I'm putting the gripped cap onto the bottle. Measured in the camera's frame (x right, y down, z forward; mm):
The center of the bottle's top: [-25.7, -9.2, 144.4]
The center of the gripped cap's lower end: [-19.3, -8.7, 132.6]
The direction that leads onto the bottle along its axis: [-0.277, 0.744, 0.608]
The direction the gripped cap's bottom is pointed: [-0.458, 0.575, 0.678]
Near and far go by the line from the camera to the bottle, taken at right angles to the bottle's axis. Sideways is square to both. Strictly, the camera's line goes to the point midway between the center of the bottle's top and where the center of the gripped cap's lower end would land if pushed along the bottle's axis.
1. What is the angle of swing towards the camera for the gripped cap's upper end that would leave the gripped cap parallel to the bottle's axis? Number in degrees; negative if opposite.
-9
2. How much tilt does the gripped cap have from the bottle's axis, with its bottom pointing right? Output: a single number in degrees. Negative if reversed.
-12
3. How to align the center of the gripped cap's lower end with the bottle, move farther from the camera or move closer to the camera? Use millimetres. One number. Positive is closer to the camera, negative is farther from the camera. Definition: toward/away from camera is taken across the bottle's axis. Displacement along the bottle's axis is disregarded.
-9
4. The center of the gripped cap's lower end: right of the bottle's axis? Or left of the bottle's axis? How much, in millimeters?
4 mm right
